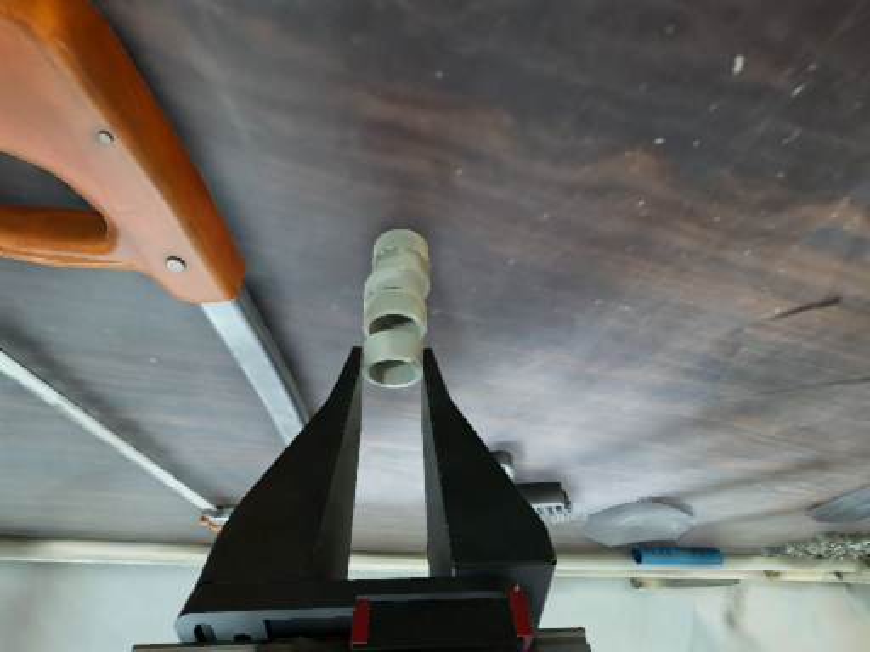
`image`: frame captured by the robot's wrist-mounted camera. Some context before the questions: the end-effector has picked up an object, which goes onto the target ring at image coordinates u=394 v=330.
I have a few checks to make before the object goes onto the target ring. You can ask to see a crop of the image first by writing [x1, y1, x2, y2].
[290, 250, 460, 420]
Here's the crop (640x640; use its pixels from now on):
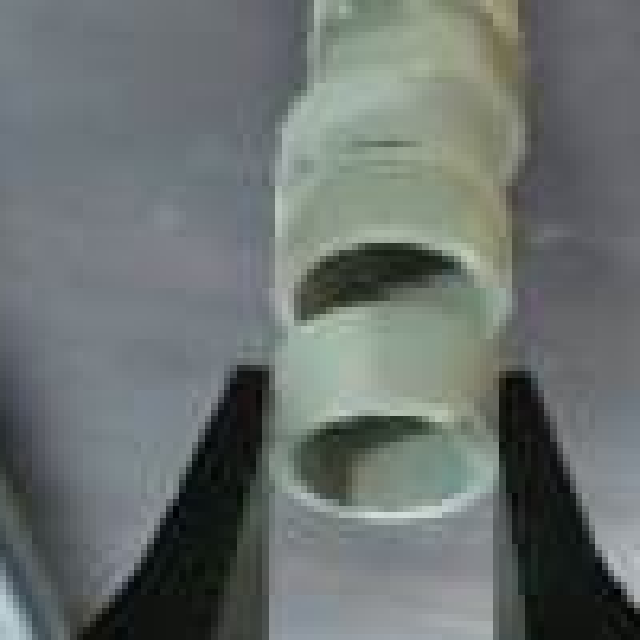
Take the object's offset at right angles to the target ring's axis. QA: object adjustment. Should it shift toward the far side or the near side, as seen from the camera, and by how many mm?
Near side, 7.6 mm
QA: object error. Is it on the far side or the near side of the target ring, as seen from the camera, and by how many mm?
Far side, 7.6 mm
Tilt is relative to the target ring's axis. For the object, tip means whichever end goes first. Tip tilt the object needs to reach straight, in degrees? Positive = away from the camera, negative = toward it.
+3°
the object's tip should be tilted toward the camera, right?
no
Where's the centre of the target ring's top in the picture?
(392, 304)
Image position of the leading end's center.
(389, 367)
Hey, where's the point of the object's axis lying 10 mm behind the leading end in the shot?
(387, 461)
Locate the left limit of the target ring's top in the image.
(271, 302)
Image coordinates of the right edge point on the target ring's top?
(511, 307)
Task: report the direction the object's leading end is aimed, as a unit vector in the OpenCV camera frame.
[-0.03, -0.81, 0.58]
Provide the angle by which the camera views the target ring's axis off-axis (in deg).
52 degrees
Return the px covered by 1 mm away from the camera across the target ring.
7.0
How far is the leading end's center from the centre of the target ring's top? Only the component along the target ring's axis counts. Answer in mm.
1.3 mm
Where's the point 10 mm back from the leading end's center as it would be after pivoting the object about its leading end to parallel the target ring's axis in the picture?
(388, 458)
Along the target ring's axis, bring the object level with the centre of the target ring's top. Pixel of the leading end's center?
(389, 355)
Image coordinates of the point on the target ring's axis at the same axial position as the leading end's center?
(391, 316)
